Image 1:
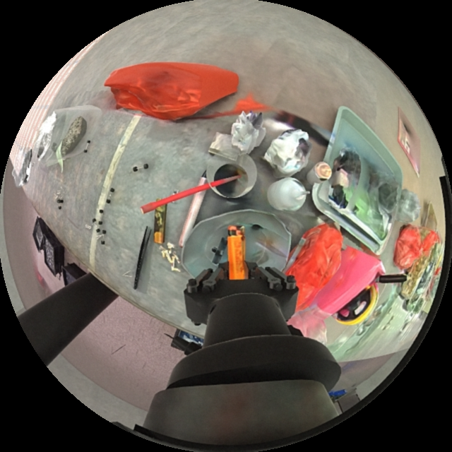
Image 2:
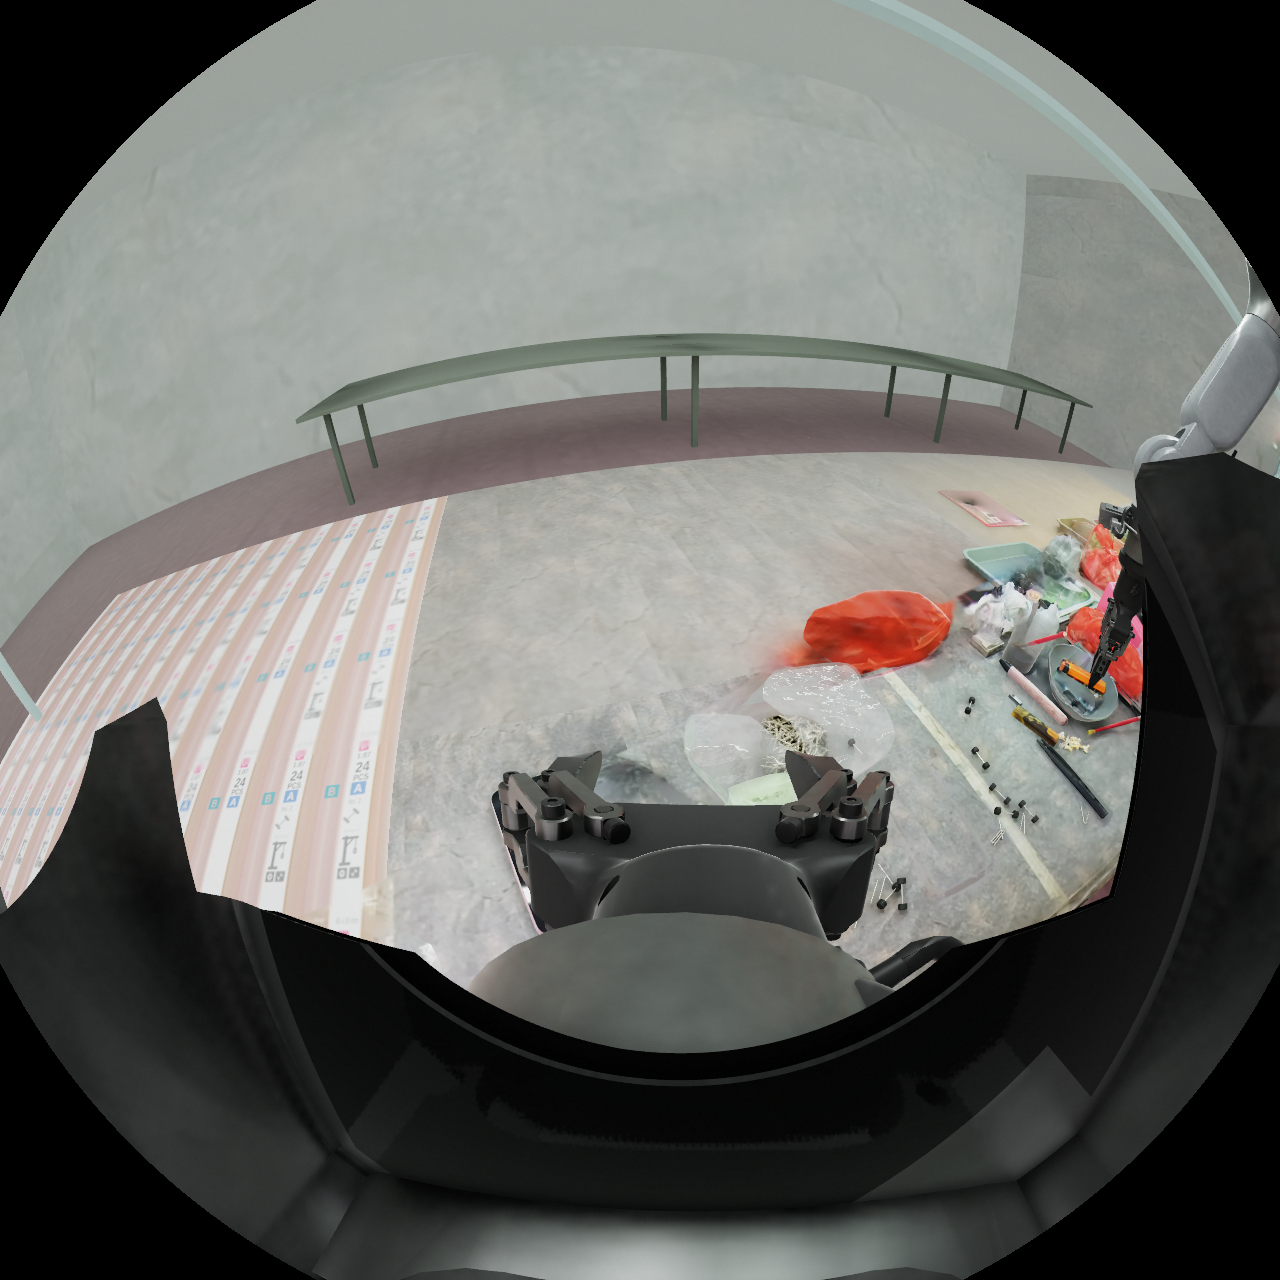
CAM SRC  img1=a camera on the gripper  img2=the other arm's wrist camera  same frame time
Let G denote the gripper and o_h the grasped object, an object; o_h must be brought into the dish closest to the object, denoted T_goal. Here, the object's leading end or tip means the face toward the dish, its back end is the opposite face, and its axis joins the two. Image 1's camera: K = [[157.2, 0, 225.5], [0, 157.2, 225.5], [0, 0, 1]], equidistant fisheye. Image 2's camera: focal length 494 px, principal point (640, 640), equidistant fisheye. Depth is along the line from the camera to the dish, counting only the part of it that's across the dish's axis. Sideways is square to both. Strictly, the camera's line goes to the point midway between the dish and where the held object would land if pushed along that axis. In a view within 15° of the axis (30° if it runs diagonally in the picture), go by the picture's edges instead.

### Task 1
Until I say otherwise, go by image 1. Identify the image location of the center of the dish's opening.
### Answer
(236, 253)
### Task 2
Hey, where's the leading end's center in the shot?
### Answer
(236, 253)
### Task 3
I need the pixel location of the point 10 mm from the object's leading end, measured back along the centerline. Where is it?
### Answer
(236, 255)
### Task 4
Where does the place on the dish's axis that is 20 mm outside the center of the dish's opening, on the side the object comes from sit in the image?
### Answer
(237, 258)
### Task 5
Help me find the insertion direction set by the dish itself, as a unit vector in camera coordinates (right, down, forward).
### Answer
[0.02, -0.15, 0.99]
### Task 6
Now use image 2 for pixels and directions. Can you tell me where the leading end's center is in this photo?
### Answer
(1081, 679)
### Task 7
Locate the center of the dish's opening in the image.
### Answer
(1082, 679)
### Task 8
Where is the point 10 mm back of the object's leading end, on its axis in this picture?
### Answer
(1084, 674)
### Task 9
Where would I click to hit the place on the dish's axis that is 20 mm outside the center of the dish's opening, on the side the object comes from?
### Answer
(1088, 669)
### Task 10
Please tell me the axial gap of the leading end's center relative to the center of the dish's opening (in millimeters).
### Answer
0
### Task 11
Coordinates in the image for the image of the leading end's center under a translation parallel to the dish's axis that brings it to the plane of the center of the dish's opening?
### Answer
(1081, 679)
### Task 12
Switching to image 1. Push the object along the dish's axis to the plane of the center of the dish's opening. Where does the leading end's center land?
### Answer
(236, 253)
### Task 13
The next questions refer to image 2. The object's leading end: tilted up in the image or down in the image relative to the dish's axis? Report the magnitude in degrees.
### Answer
0°
